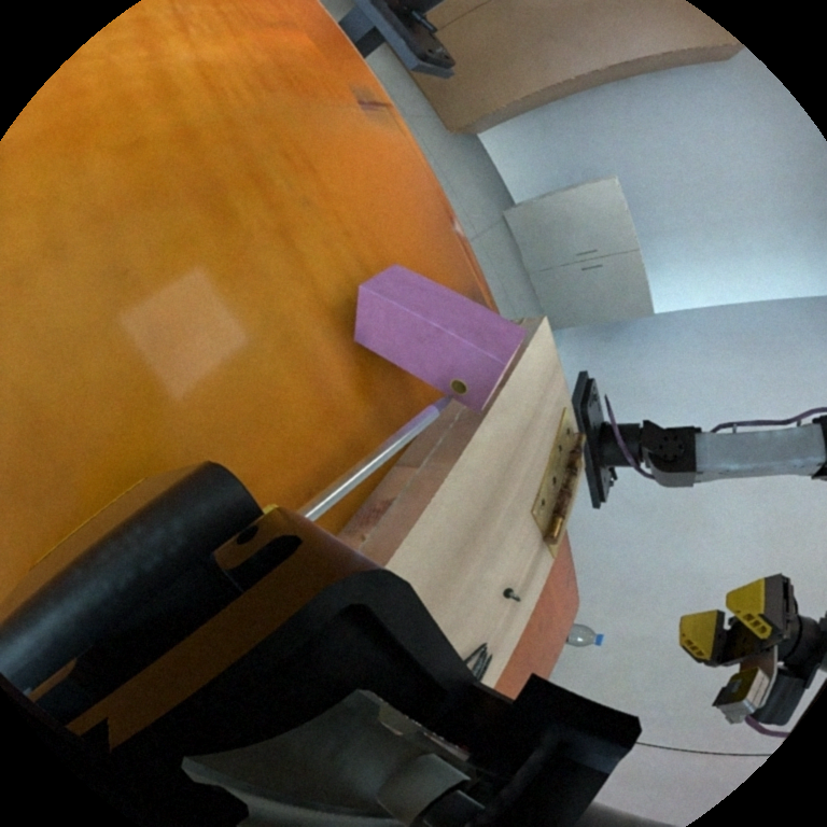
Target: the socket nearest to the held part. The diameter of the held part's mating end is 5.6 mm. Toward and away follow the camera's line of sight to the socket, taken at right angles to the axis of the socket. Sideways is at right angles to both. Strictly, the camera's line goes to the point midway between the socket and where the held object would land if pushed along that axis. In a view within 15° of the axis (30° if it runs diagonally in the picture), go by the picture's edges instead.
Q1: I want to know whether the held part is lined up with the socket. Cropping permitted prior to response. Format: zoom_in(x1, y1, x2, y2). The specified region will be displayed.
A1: zoom_in(390, 350, 500, 460)
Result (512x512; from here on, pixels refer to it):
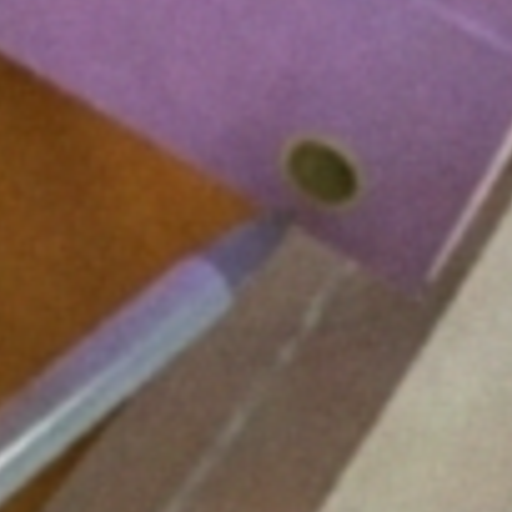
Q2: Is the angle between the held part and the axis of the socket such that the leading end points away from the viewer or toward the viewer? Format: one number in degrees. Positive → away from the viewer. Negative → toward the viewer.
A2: 2
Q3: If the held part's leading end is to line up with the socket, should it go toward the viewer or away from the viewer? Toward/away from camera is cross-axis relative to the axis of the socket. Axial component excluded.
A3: toward
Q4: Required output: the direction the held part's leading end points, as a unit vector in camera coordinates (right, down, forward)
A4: [0.64, -0.50, 0.58]
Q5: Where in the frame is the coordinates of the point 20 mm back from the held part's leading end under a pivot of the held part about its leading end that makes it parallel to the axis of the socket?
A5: (180, 359)
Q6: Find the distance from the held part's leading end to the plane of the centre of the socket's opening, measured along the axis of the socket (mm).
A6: 2.9
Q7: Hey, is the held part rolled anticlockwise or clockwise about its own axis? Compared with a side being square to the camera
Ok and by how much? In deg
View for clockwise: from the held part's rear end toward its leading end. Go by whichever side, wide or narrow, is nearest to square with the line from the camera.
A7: 7° anticlockwise
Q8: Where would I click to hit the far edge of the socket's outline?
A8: (306, 194)
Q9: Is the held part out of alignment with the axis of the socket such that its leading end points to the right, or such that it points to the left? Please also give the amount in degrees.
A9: 10° right
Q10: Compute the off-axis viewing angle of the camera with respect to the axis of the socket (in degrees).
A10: 47
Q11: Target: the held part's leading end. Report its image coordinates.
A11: (291, 213)
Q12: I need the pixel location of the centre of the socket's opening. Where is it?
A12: (322, 173)
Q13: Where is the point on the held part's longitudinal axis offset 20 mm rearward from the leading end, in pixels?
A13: (151, 329)
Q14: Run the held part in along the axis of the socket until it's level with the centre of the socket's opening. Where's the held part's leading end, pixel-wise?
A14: (306, 194)
